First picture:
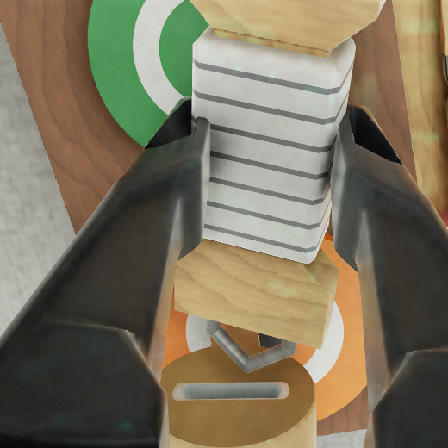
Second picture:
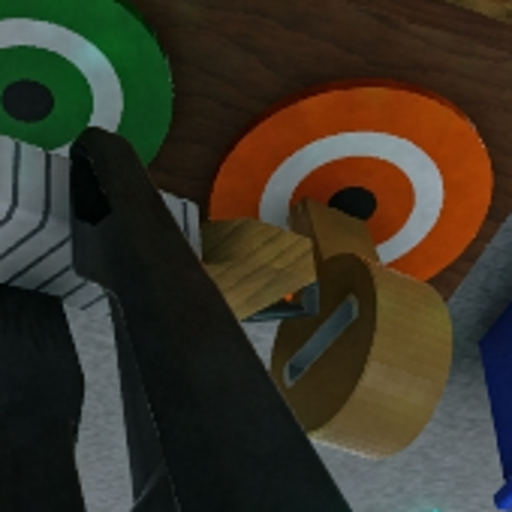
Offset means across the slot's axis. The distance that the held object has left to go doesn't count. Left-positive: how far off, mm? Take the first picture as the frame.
-3.7 mm

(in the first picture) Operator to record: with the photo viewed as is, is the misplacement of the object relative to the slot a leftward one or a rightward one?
Rightward

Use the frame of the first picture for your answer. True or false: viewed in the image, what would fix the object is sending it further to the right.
False

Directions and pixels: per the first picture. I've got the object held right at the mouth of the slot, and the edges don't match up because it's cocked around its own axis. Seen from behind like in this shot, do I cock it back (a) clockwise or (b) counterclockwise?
b

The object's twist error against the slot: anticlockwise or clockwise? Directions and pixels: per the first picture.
The twist error is clockwise.

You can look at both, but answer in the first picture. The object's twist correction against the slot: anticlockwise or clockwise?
The twist correction is anticlockwise.

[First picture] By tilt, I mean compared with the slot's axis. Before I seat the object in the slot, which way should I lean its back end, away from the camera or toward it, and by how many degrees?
Away from the camera, by 13 degrees.

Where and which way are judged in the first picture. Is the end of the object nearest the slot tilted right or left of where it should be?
left

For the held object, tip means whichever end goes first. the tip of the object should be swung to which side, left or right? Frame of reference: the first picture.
right

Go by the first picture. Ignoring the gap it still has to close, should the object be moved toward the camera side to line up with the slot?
Yes

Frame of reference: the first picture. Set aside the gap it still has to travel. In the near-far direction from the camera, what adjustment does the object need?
Move it nearer the camera.

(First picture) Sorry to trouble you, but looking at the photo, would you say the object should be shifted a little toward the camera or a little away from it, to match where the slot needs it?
toward

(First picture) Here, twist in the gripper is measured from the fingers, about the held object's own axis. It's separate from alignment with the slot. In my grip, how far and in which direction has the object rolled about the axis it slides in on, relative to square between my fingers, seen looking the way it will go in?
16° clockwise
